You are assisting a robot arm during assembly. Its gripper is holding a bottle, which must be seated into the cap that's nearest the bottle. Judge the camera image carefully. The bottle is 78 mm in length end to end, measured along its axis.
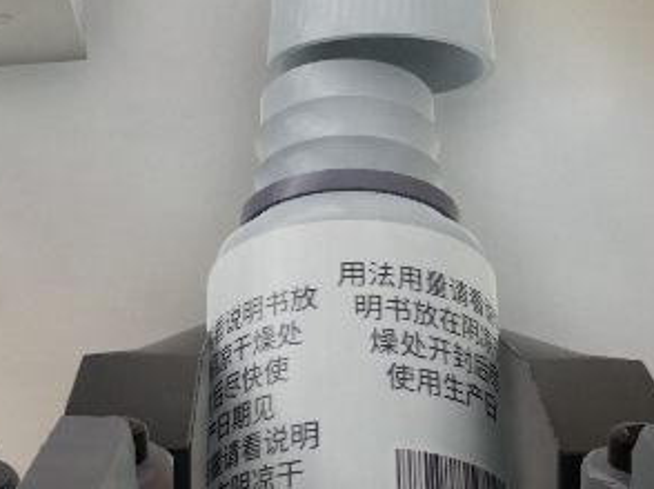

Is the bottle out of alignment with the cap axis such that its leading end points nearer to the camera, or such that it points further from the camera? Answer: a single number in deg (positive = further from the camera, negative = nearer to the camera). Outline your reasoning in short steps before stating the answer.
If it were straight, the bottle would be seen about 73° from end-on
It's seen about 59° from end-on
Its back end leans 73 - 59 = 14° nearer to the camera, so its leading end points further from the camera
Answer: 14

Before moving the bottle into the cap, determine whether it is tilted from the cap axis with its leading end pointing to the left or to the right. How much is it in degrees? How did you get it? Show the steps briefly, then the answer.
Leading end at (346, 104)
30 mm back along its center line: (352, 332)
If it were straight, that would be at (348, 351)
The difference has a component of 4.1 px to the right
At about 8.65 px/mm, that's 4.1 / 8.65 = 0.5 mm
Its back end leans asin(0.5 / 30) = 1° that way, so its leading end points to the left
Answer: Left, 1°
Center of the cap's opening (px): (381, 69)
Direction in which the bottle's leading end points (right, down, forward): [0.02, -0.79, 0.62]
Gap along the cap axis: 4.6 mm
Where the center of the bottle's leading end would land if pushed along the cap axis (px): (346, 69)
